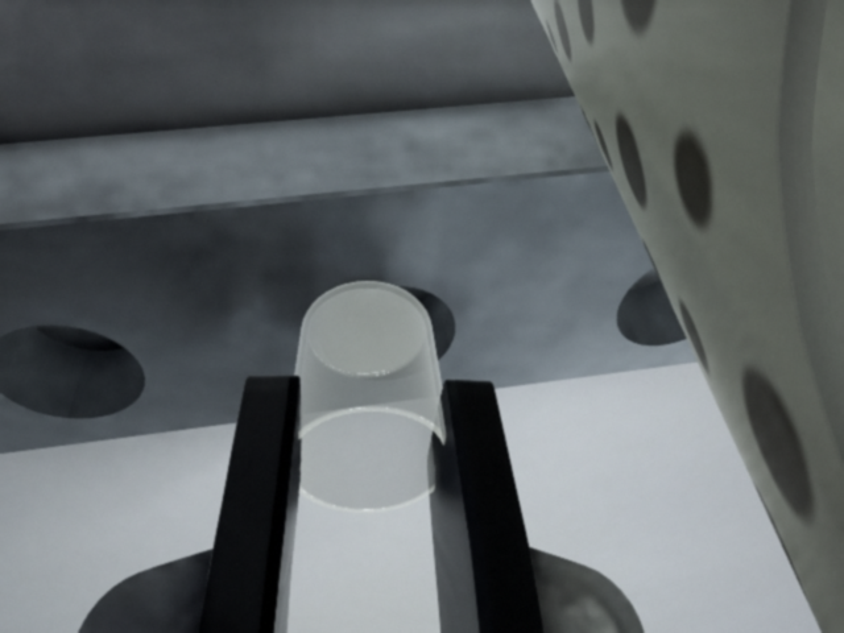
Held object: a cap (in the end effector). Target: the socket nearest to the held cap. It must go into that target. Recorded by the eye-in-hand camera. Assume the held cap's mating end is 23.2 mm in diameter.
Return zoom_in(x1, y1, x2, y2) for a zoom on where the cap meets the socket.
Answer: zoom_in(220, 170, 550, 500)
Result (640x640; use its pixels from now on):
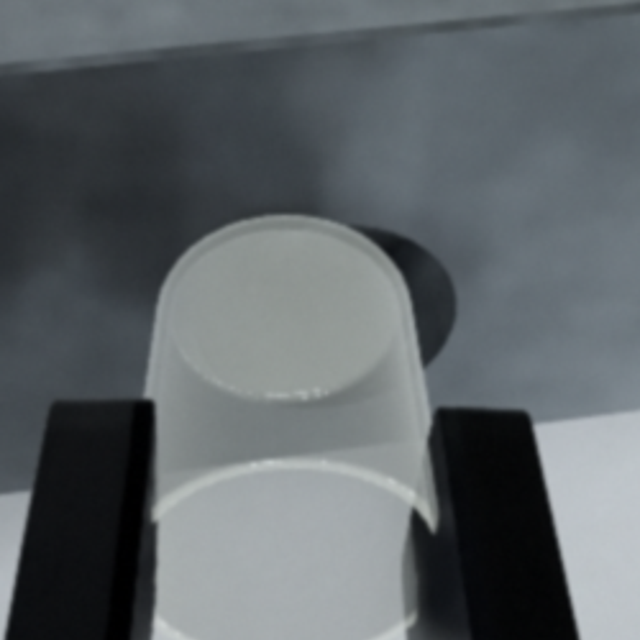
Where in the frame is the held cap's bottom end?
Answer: (285, 311)
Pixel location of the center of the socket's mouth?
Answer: (327, 323)
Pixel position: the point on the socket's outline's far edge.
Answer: (338, 406)
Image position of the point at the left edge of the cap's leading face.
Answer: (159, 324)
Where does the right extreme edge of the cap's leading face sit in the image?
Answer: (410, 299)
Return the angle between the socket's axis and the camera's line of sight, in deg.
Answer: 46.6°
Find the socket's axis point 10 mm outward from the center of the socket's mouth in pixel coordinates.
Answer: (340, 404)
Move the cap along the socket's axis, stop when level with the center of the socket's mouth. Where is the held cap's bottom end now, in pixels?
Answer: (283, 296)
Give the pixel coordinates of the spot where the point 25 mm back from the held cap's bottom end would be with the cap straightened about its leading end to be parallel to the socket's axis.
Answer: (315, 546)
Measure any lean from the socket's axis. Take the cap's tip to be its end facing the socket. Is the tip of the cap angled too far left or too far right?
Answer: Too far right
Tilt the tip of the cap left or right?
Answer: Left
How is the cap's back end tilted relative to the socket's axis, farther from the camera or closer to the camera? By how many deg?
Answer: closer, 5.7°
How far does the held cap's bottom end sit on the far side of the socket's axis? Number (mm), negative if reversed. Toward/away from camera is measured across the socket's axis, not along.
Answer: -4.4
